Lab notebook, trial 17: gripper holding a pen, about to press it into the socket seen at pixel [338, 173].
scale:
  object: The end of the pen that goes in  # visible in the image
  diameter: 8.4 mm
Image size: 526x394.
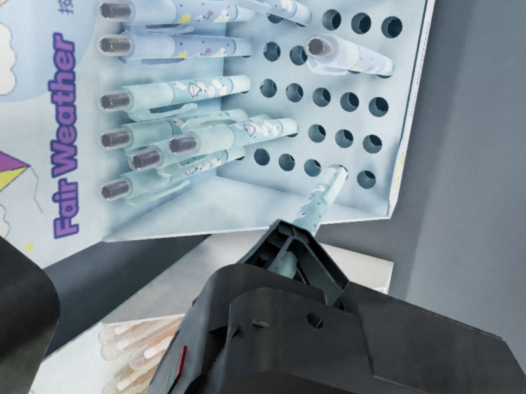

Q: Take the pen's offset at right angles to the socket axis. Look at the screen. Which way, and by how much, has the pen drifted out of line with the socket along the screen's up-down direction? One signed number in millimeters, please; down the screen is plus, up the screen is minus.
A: -9 mm
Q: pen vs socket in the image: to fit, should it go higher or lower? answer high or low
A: low
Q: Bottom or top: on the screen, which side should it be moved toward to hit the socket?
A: bottom
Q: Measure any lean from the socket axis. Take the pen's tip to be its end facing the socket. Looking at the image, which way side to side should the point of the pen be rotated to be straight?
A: Right
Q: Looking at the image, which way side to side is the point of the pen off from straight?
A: Left
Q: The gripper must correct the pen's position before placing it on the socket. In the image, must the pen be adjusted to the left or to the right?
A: To the left
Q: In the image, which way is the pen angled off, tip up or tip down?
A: Tip up
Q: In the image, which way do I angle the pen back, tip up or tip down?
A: Tip down
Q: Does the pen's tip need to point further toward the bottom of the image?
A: Yes
